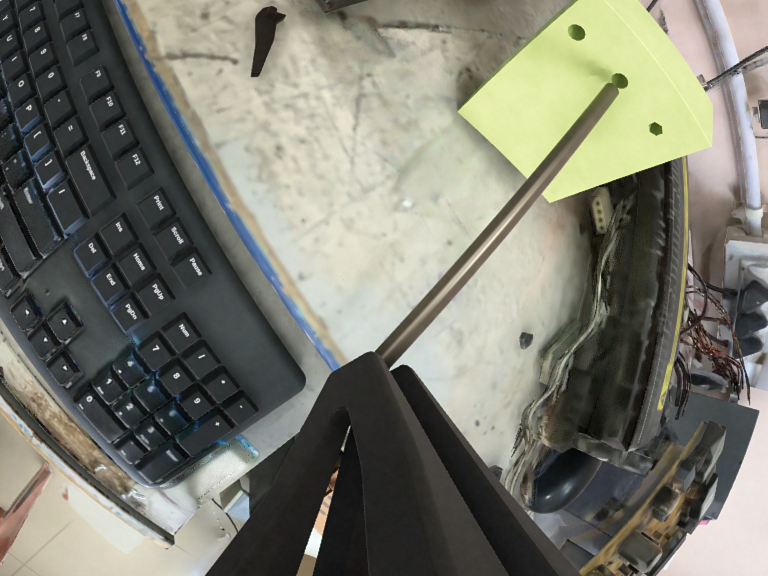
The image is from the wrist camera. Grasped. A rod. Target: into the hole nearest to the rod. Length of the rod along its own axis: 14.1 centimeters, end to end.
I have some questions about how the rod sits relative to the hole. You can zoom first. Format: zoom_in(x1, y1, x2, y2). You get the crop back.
zoom_in(550, 50, 650, 150)
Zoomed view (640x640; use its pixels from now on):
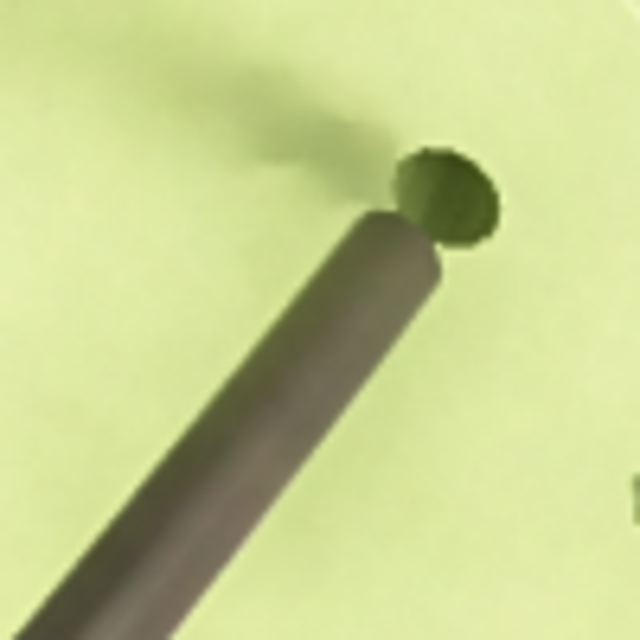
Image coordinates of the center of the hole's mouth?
(446, 198)
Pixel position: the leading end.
(395, 254)
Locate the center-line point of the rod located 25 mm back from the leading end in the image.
(191, 515)
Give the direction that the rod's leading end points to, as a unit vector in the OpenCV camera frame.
[0.67, -0.74, 0.03]
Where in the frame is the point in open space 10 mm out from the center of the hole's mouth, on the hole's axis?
(412, 285)
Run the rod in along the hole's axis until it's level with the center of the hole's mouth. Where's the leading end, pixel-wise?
(414, 209)
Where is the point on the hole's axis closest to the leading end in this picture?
(428, 244)
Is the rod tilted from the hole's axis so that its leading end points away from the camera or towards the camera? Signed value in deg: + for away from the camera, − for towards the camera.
-8
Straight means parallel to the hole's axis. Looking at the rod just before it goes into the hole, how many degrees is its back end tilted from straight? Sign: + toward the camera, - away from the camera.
-8°
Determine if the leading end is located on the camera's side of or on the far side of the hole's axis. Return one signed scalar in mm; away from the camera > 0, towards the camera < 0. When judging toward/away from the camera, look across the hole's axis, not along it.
+2
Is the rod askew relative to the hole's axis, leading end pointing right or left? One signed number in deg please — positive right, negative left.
+9
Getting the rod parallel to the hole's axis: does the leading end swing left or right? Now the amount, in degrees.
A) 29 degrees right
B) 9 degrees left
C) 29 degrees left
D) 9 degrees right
B
